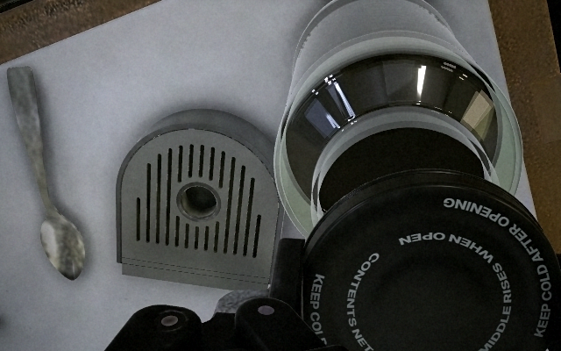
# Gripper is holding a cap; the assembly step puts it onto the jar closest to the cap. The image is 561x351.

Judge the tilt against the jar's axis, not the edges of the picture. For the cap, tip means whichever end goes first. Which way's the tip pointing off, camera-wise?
Away from the camera.
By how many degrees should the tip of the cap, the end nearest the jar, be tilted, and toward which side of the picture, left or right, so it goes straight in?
3° to the right
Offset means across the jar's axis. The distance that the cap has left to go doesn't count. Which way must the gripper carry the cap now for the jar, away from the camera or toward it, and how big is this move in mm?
Toward the camera, 3.6 mm.
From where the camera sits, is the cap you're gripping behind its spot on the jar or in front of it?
Behind
